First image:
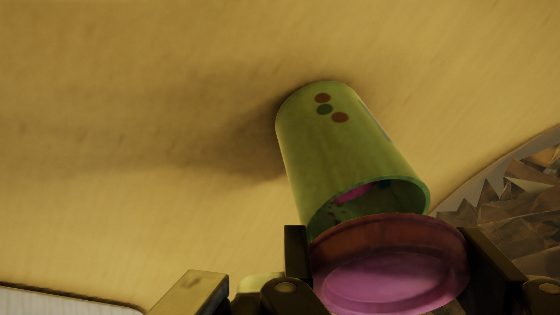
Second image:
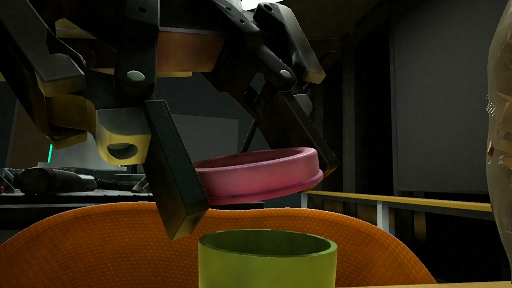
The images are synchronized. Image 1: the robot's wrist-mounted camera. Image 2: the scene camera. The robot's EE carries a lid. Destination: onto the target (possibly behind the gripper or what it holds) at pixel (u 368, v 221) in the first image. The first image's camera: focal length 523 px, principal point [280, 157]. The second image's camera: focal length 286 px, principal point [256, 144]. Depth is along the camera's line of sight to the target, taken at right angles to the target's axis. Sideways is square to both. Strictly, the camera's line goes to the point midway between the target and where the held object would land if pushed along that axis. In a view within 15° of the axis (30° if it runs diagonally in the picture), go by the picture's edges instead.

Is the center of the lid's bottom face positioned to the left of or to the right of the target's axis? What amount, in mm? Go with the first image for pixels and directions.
0.9 mm left
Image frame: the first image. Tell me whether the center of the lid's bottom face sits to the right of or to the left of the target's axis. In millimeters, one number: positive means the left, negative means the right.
0.9
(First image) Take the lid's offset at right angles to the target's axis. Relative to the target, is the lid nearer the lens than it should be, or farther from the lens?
Nearer
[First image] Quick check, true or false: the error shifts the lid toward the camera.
True
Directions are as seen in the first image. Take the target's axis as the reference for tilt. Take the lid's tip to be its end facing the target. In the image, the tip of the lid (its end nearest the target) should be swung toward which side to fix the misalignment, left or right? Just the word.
left
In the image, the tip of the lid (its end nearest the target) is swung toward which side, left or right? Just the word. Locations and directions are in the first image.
right
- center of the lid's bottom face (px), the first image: [383, 258]
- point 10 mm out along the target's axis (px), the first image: [380, 245]
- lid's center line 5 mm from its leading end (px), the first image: [385, 273]
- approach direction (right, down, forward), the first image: [-0.26, -0.69, 0.67]
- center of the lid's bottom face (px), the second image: [251, 184]
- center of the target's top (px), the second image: [267, 239]
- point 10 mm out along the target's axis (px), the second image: [268, 208]
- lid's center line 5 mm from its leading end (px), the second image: [249, 170]
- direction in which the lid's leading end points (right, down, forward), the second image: [0.14, 0.99, 0.05]
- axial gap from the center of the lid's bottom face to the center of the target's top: 18.0 mm
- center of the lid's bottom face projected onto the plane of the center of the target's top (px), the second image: [249, 237]
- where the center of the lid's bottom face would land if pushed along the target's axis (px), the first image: [361, 213]
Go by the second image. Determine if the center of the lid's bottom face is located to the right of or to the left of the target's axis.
left
